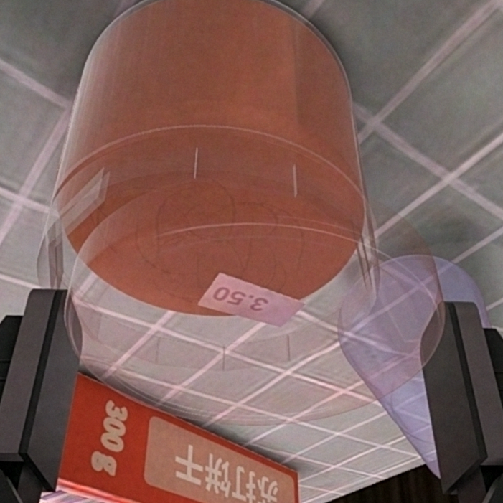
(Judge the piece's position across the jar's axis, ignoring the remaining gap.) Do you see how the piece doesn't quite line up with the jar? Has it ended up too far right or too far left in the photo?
It's ended up too far right.
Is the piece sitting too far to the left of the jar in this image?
No
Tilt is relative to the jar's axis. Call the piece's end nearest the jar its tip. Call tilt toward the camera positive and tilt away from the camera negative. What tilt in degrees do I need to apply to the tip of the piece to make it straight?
+2°
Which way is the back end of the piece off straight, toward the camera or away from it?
Toward the camera, by 2°.
